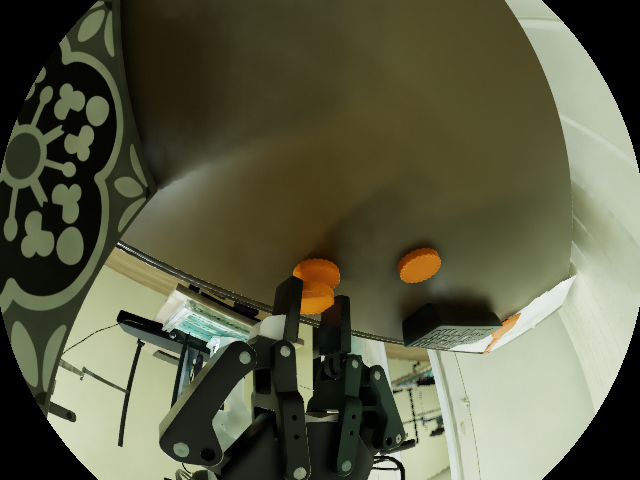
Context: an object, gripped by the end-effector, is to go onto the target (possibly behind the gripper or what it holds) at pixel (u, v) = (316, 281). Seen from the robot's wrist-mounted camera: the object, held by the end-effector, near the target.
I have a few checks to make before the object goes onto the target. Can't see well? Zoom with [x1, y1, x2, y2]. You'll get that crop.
[250, 210, 380, 340]
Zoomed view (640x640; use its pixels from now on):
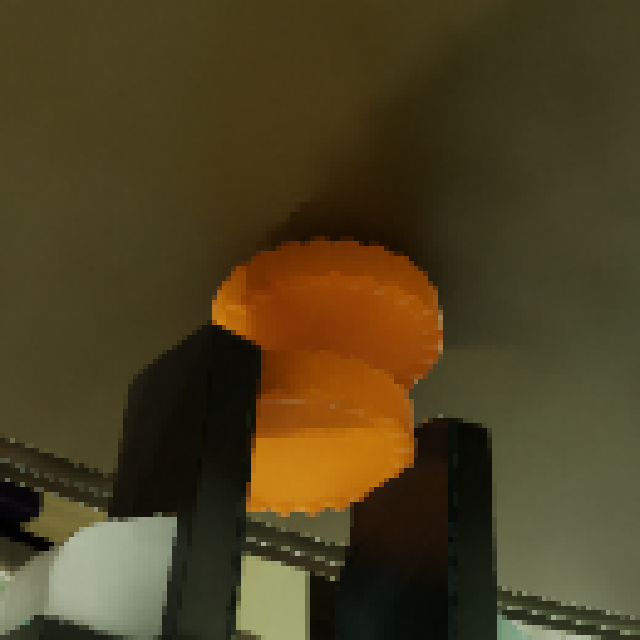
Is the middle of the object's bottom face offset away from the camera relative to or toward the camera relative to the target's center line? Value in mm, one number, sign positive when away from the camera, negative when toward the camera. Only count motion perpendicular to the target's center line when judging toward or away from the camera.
-1.9
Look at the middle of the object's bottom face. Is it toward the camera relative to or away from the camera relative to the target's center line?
Toward
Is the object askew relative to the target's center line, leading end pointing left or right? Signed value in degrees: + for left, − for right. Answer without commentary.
0
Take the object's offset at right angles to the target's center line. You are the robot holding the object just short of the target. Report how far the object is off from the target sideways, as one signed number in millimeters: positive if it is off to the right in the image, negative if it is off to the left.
-5.4 mm
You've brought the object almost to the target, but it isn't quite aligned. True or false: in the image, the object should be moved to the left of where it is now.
False
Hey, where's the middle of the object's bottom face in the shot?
(288, 415)
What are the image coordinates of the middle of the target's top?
(327, 350)
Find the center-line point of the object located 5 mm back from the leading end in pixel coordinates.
(288, 448)
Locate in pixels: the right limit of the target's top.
(444, 347)
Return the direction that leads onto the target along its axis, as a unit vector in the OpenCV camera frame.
[-0.04, -0.69, 0.73]
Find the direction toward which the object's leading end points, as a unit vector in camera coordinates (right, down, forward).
[-0.03, -0.70, 0.71]
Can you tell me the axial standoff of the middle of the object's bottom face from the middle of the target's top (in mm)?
11.9 mm
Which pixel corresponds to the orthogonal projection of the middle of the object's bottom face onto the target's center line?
(330, 422)
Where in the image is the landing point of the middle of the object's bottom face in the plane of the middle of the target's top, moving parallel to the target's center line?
(288, 342)
